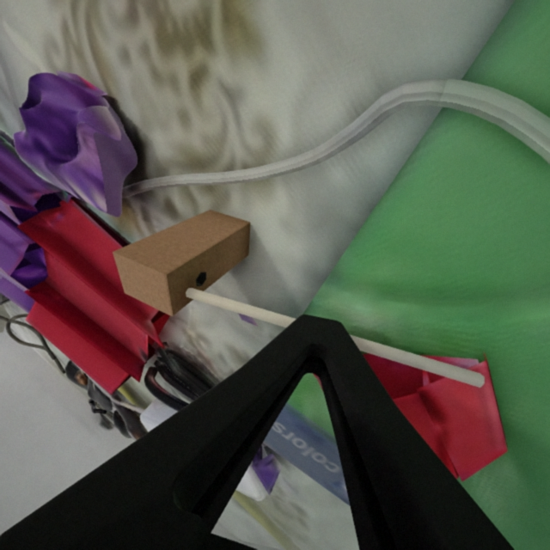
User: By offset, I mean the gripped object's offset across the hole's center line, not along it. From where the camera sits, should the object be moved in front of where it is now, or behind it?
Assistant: behind
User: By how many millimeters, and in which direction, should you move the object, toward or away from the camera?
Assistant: 6 mm away from the camera
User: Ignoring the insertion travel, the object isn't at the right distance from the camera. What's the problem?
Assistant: It's too close to the camera.
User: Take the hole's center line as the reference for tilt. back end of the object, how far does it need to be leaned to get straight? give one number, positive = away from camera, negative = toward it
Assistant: -2°
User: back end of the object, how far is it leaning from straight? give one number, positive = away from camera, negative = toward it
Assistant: +2°
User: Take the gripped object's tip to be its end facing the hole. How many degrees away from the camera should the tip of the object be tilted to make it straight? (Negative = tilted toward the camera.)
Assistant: 2°
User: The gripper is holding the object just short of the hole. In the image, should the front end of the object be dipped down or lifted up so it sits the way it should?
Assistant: up
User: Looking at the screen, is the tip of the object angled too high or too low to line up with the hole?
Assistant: Too low
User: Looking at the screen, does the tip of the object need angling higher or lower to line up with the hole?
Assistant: Higher
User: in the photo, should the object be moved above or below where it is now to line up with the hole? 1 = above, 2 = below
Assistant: 1
